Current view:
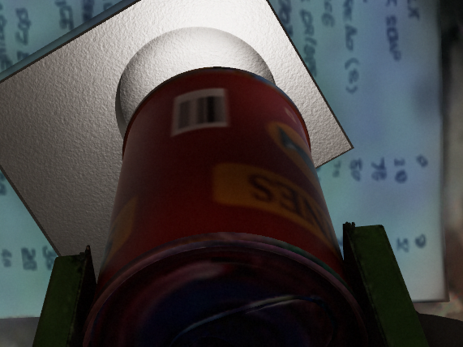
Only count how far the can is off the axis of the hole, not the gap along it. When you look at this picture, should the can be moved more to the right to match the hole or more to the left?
left
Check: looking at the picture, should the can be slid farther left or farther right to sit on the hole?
Farther left
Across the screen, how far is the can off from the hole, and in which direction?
6 mm to the right
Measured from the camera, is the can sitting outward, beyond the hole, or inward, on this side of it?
Outward
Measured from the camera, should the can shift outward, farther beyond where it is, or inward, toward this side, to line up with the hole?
Inward
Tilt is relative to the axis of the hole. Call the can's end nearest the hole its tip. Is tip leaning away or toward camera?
toward
